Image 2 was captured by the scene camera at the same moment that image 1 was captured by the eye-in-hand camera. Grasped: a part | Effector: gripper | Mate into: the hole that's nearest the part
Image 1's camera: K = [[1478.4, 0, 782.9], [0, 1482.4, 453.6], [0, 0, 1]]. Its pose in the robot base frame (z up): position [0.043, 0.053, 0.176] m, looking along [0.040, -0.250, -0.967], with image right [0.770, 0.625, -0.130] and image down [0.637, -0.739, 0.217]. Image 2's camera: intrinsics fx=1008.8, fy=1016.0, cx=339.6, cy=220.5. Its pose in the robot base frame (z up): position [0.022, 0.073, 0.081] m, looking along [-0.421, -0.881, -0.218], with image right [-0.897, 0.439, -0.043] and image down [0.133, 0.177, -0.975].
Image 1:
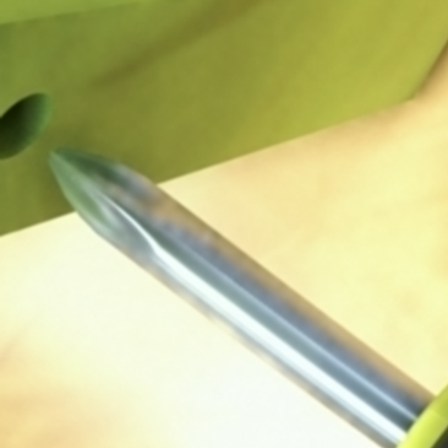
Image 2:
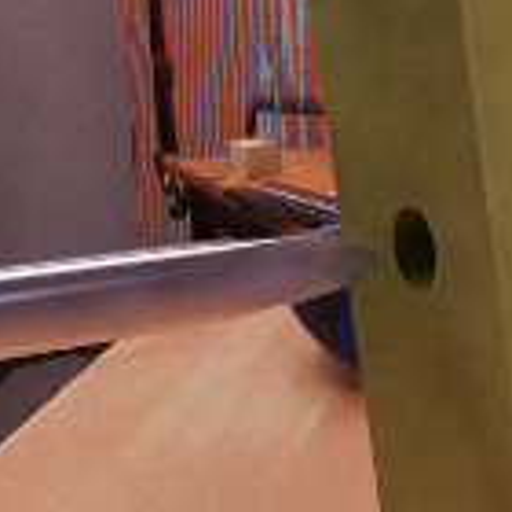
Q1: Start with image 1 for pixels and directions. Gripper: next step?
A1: Tilt the part's tail end 2° down in the image and 3° farther from the camera, pivoting on its leading end. Then push it straight in.
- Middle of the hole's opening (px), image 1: (20, 126)
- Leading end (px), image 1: (54, 154)
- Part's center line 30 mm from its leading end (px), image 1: (343, 373)
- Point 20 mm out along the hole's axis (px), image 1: (211, 283)
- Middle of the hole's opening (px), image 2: (413, 248)
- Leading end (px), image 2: (376, 258)
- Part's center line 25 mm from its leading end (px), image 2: (63, 304)
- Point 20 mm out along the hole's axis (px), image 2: (176, 288)
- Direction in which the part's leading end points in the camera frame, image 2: [0.87, -0.11, 0.48]
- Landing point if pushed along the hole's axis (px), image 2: (413, 252)
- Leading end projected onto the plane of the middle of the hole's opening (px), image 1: (22, 127)
